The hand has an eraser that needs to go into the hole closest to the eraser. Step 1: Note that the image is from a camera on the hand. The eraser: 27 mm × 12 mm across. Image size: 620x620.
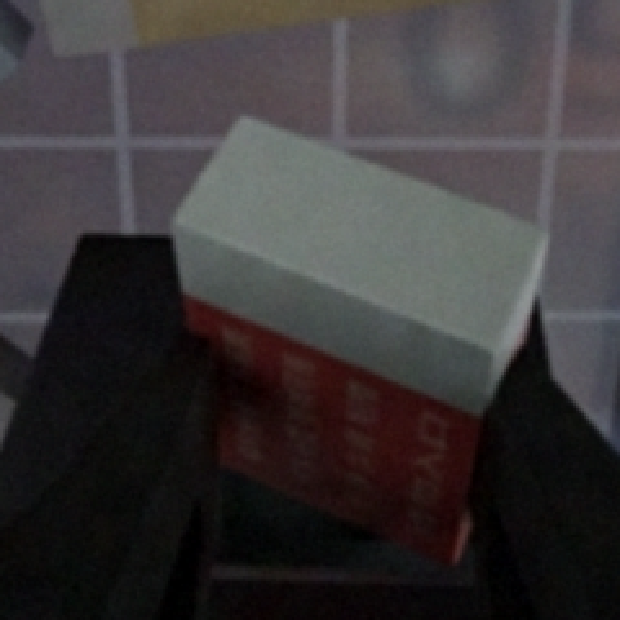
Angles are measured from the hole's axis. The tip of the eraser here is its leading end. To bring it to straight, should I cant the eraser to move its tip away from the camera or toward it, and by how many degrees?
Tip toward the camera, 23°
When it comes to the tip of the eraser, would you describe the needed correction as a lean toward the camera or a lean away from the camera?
Toward
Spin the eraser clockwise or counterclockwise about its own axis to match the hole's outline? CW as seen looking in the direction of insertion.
Counterclockwise
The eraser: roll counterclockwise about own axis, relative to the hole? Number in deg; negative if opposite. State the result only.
-23
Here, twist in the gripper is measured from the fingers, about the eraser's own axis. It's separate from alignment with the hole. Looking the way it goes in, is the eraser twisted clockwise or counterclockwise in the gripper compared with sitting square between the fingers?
It's twisted clockwise in the gripper.
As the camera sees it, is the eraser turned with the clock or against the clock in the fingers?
with
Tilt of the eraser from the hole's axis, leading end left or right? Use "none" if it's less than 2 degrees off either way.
none
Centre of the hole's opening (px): (353, 512)
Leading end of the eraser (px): (352, 462)
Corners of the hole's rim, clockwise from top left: (218, 456), (492, 465), (503, 574), (200, 564)
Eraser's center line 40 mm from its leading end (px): (358, 251)
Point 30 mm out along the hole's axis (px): (360, 276)
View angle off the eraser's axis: 24 degrees
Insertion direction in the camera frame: [-0.03, 0.89, 0.45]
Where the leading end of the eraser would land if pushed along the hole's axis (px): (351, 513)
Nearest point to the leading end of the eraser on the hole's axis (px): (355, 462)
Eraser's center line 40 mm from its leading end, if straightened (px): (363, 119)
